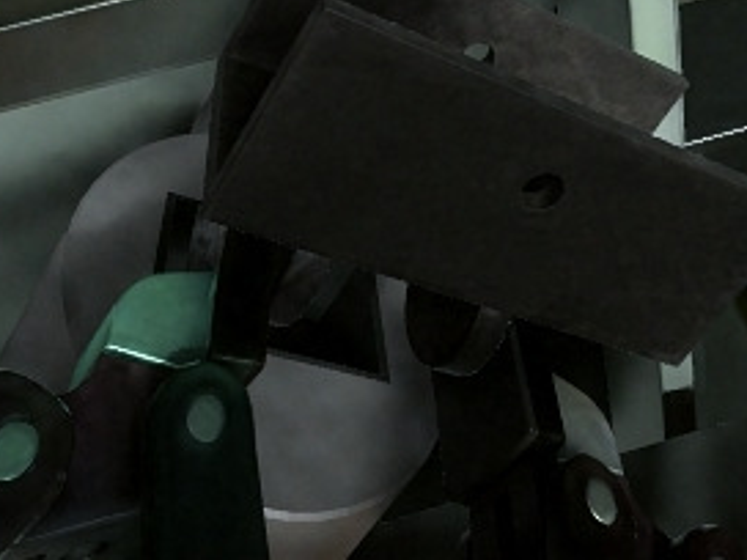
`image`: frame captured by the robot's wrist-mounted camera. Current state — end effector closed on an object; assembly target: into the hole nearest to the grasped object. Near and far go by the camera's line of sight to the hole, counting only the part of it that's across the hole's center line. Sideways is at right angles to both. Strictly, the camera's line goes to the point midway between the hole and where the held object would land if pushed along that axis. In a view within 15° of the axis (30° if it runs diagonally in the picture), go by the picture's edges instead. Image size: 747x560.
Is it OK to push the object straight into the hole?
Not yet. Swing the object's rear end 3° to the near side, pivoting on its leading end. Move the object 12.3 mm left and 16.8 mm to the far side. Then slide it straight in.
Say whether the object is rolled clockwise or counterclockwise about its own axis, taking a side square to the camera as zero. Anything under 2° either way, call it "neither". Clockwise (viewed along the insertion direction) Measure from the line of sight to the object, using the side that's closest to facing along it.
Counterclockwise
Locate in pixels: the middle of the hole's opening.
(274, 283)
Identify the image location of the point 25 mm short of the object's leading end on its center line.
(417, 198)
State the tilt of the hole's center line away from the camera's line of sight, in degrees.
47
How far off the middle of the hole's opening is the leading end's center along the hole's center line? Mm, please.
19.1 mm
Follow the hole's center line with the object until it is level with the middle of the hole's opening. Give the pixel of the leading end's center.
(285, 392)
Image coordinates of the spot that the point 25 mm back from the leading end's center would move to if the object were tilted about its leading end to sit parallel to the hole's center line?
(417, 204)
